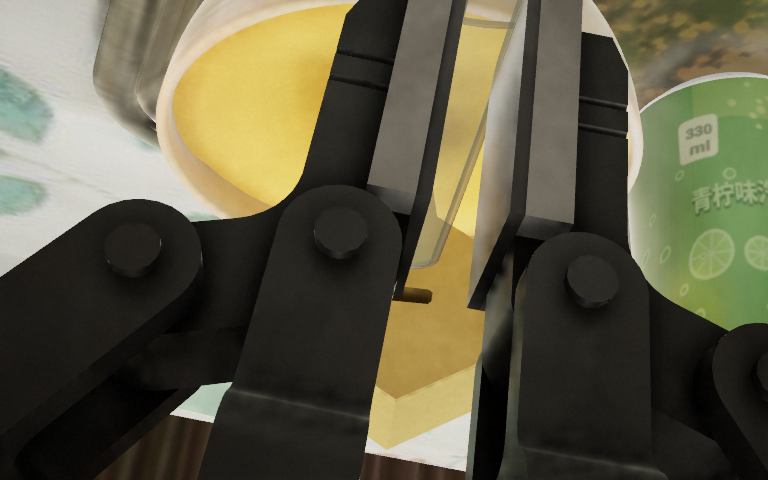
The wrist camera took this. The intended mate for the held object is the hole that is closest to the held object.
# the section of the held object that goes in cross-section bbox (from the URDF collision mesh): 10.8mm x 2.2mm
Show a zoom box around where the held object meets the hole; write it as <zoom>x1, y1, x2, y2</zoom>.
<zoom>330, 230, 460, 360</zoom>
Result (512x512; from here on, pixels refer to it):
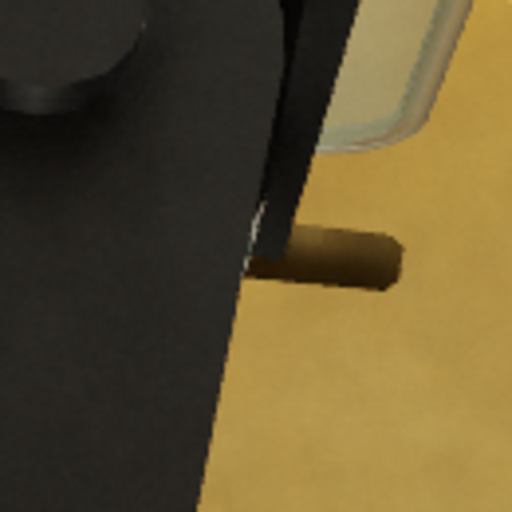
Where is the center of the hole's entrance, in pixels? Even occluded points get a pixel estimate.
[291, 252]
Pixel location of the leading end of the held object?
[305, 145]
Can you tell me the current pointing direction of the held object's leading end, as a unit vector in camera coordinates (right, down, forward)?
[-0.12, 0.46, 0.88]
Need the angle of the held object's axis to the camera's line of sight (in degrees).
27°
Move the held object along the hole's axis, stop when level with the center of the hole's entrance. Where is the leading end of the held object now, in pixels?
[284, 279]
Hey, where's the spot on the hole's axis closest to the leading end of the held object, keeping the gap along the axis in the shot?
[313, 118]
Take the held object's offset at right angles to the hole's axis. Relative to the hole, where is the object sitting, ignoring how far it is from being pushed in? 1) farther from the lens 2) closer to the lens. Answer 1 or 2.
2
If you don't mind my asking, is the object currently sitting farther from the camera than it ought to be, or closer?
closer
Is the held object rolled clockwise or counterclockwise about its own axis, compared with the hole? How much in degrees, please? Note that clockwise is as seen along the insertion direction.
counterclockwise, 4°
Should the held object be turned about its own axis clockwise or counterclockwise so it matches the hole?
clockwise
